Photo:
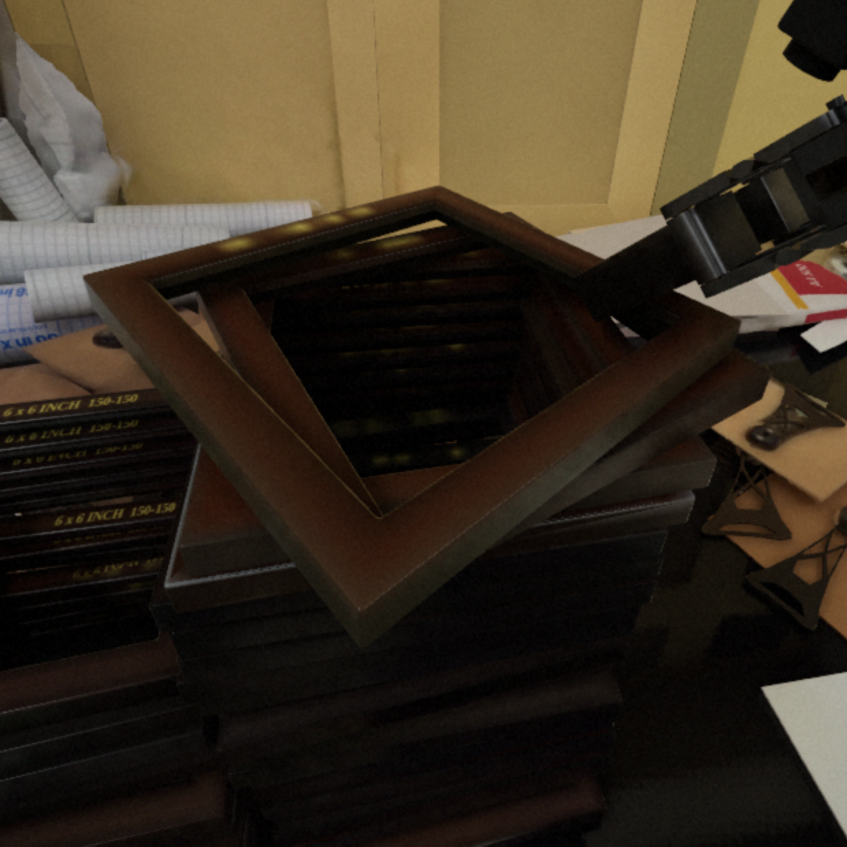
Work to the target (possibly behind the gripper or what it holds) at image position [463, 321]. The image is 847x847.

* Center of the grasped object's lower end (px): (417, 329)
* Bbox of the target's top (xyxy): [190, 209, 775, 595]
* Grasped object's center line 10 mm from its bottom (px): (417, 308)
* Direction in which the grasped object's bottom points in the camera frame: [-0.07, 0.84, 0.54]
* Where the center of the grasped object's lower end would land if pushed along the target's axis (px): (417, 338)
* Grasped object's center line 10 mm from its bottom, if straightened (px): (417, 308)

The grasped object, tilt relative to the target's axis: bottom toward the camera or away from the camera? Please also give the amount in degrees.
0°

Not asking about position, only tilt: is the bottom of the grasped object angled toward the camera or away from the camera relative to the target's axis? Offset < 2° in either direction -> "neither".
neither

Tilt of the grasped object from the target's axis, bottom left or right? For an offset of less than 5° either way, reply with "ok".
ok

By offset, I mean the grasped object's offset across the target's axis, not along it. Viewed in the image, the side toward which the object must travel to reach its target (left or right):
Right

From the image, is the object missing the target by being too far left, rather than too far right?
Yes

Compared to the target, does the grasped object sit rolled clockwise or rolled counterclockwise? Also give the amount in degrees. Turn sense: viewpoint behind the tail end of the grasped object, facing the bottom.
Counterclockwise, 11°

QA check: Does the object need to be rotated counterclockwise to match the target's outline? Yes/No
No

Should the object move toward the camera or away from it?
away

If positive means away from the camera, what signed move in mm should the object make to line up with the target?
+13.1 mm
